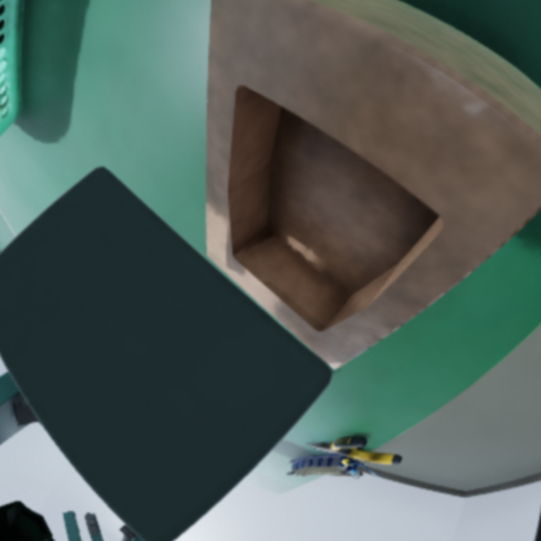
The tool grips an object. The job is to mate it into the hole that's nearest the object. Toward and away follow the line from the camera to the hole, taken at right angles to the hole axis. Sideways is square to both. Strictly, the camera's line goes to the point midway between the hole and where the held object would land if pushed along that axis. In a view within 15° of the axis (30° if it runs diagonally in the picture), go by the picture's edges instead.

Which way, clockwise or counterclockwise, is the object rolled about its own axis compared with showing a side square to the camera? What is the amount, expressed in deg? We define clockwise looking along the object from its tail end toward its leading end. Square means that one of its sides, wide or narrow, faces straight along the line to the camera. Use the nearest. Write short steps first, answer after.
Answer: Across its leading end, its midline runs from (147, 247) to (298, 387)
Square to the camera, that would run from (142, 237) to (292, 386)
So it's rolled about 14° counterclockwise
Answer: Counterclockwise, 14°
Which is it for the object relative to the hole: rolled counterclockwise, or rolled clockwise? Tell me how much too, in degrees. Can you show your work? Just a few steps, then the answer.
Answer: Across its leading end, its midline runs from (147, 247) to (298, 387)
Matched to the hole, that would run from (147, 247) to (298, 387)
So it's rolled about 0°
Answer: 0°
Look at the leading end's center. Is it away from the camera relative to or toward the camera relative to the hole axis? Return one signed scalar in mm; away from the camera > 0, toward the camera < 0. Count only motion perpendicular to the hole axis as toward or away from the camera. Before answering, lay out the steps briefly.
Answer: Leading end at (215, 313), hole at (296, 240)
Gap along the axis ≈ 27.7 mm
Pushed straight in, it lands at (297, 239)
Its miss has a component of 1.7 px toward the camera
Scale that way ≈ 2.26 px/mm
Offset = 1.7 / 2.26 = 0.8 mm
Answer: -0.8
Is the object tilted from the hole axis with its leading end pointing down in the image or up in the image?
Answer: Up
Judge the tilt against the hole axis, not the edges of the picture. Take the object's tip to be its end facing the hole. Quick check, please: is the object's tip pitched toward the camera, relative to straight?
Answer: Yes
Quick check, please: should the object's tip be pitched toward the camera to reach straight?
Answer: No
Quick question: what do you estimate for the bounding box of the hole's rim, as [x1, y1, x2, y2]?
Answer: [228, 89, 432, 329]
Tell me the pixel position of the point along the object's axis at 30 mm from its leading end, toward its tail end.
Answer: (115, 412)
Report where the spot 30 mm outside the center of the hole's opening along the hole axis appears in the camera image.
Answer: (206, 321)
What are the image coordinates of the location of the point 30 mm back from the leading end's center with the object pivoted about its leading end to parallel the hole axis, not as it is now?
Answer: (107, 409)
